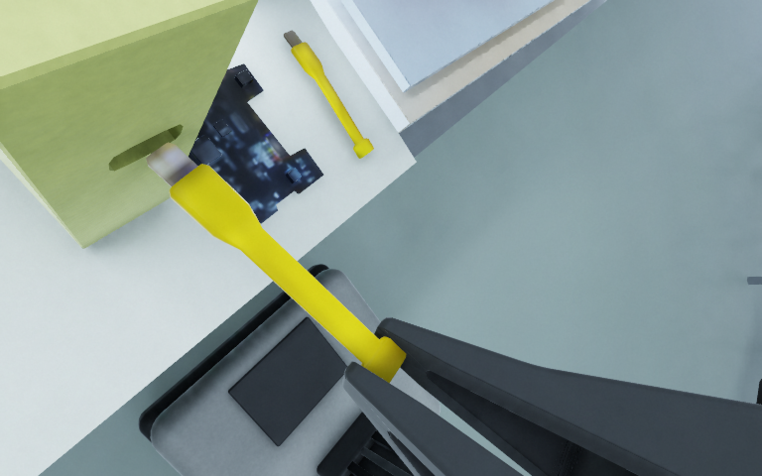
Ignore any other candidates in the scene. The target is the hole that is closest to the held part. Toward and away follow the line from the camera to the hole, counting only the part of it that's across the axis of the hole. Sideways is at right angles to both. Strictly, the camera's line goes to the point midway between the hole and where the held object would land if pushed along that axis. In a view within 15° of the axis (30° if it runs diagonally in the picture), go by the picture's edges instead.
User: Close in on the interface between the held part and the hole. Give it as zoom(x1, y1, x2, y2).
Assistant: zoom(80, 60, 330, 310)
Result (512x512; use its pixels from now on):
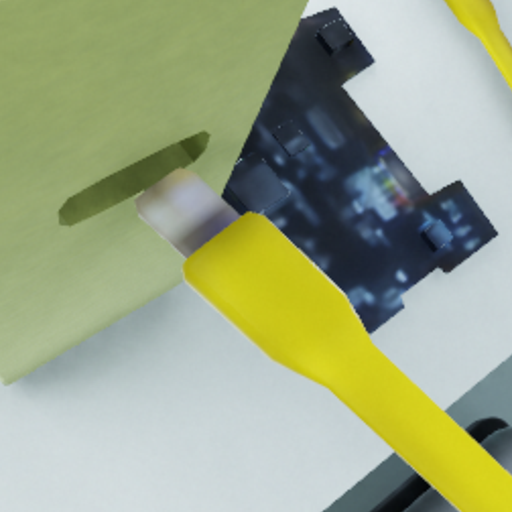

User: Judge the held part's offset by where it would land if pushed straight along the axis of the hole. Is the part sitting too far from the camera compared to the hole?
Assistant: No

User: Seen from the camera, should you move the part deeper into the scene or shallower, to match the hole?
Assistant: Deeper

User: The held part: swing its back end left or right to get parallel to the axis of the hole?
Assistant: left

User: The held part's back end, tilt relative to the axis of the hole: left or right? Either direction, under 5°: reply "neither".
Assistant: right

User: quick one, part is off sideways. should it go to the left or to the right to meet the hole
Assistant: to the left

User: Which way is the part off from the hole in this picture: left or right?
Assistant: right

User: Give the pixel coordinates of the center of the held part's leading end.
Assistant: [158, 185]

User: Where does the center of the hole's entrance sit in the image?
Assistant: [136, 178]

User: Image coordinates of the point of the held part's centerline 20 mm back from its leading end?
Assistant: [320, 337]

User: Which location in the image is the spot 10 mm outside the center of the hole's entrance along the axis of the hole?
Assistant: [206, 265]

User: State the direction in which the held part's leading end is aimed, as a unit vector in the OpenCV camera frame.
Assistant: [-0.68, -0.70, -0.21]

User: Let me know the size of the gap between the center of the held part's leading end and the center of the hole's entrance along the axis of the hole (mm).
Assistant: 2

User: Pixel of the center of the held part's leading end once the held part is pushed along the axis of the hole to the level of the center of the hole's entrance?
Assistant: [142, 165]

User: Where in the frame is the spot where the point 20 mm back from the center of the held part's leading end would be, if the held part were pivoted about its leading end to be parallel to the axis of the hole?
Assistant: [296, 357]

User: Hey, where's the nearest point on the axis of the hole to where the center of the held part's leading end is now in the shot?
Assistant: [152, 197]

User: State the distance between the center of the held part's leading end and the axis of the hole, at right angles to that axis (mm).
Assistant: 3
